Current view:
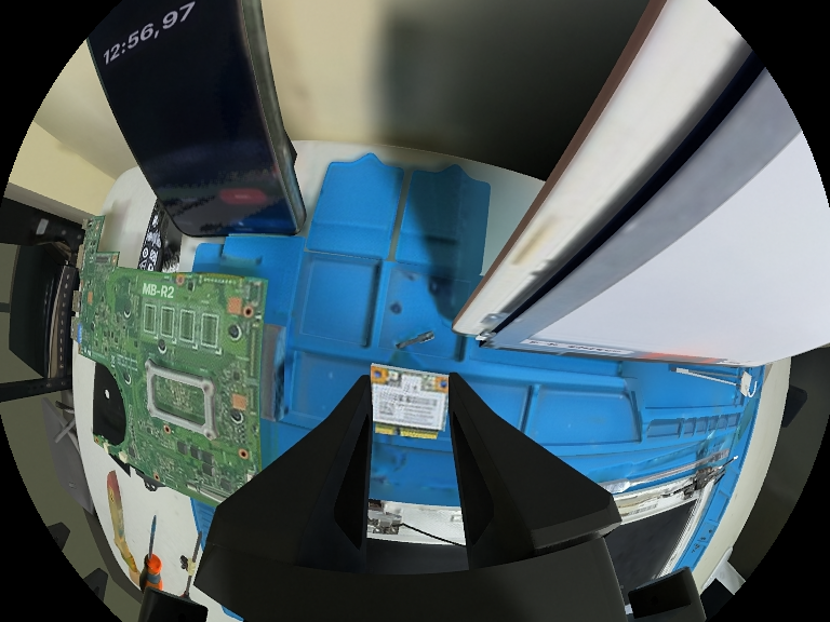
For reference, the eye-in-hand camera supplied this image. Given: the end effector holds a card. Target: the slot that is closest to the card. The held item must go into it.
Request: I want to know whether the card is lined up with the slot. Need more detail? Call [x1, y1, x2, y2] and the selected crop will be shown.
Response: [190, 110, 620, 540]
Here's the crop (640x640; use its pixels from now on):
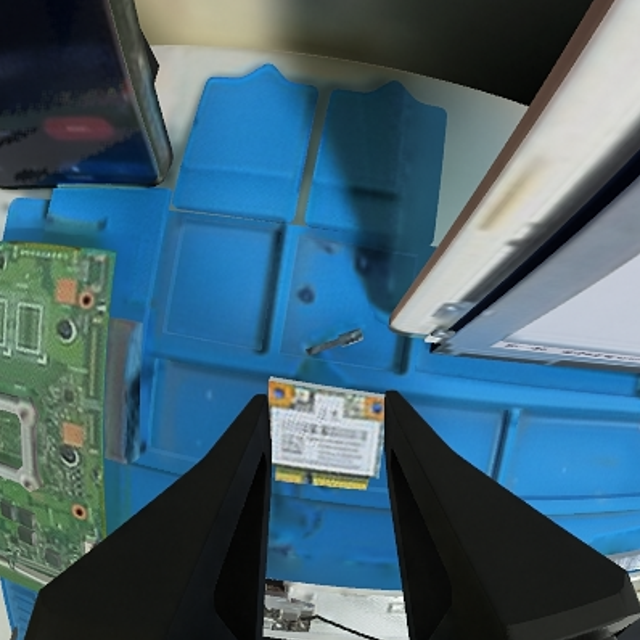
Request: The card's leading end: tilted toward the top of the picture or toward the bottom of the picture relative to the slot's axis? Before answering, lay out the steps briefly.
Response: Leading end at [324, 434]
10 mm back along its center line: [324, 450]
If it were straight, that would be at [324, 444]
The difference has a component of 6.6 px toward the bottom of the picture
At about 3.77 px/mm, that's 6.6 / 3.77 = 1.8 mm
Its rear end leans asin(1.8 / 10) = 10° that way, so its leading end points toward the top of the picture
Answer: Up
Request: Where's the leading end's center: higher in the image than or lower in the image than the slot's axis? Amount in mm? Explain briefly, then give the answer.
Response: Leading end at [324, 434], slot at [325, 438]
Gap along the axis ≈ 9.2 mm
Pushed straight in, it lands at [325, 426]
Its miss has a component of 12.3 px toward the top of the picture
Scale that way ≈ 3.26 px/mm
Offset = 12.3 / 3.26 = 3.8 mm
Answer: Higher, 3.8 mm
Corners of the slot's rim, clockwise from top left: [155, 357], [508, 409], [489, 499], [146, 450]
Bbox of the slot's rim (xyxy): [146, 357, 508, 499]
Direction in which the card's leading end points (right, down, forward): [-0.02, -0.13, 0.99]
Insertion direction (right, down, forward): [-0.01, 0.05, 1.00]
